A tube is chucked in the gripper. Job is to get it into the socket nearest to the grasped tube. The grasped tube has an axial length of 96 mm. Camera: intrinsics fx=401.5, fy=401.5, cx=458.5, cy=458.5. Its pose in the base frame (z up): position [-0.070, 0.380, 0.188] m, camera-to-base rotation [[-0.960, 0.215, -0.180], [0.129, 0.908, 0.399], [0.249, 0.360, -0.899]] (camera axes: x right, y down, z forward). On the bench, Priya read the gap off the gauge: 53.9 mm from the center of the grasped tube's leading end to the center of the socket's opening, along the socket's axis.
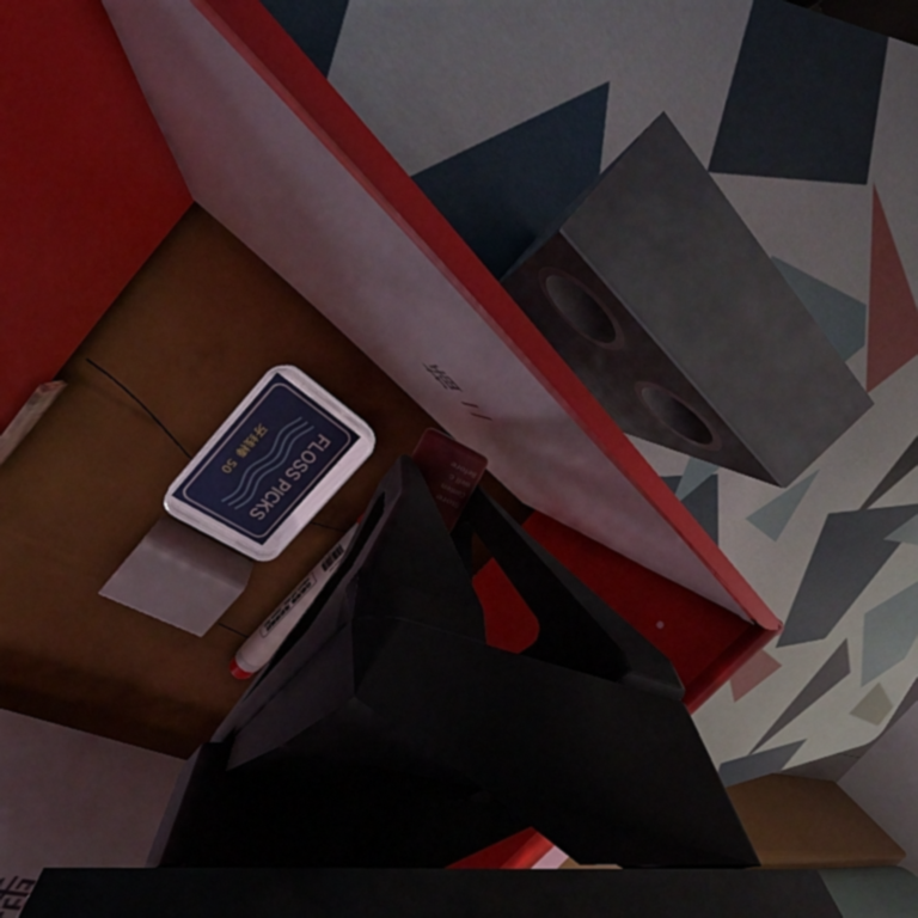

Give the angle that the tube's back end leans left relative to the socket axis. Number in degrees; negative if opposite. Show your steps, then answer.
Leading end at (459, 442)
10 mm back along its center line: (444, 469)
If it were straight, that would be at (438, 465)
The difference has a component of 7.6 px right
At about 3.14 px/mm, that's 7.6 / 3.14 = 2.4 mm
Its back end leans asin(2.4 / 10) = 14° that way, so its leading end points left
=> -14

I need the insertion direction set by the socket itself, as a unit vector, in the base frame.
[-0.78, -0.62, 0.00]

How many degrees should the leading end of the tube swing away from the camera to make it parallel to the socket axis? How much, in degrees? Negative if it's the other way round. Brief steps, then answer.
If it were straight, the tube would be seen about 94° from end-on
It's seen about 91° from end-on
Its back end leans 94 - 91 = 3° towards the camera, so its leading end points away from the camera
=> -3

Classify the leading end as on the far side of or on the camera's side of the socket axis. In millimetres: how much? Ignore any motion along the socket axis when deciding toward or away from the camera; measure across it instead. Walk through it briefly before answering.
Leading end at (459, 442), socket at (579, 310)
Gap along the axis ≈ 53.9 mm
Pushed straight in, it lands at (579, 311)
Its miss has a component of 0.5 px away from the camera
Scale that way ≈ 1.21 px/mm
Offset = 0.5 / 1.21 = 0.4 mm
=> Far side, 0.4 mm

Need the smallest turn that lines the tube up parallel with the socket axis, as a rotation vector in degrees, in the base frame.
[-5, 7, -11]
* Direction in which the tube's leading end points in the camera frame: [0.48, -0.88, -0.05]
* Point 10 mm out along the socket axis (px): (556, 336)
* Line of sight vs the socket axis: 71°
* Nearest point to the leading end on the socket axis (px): (459, 442)
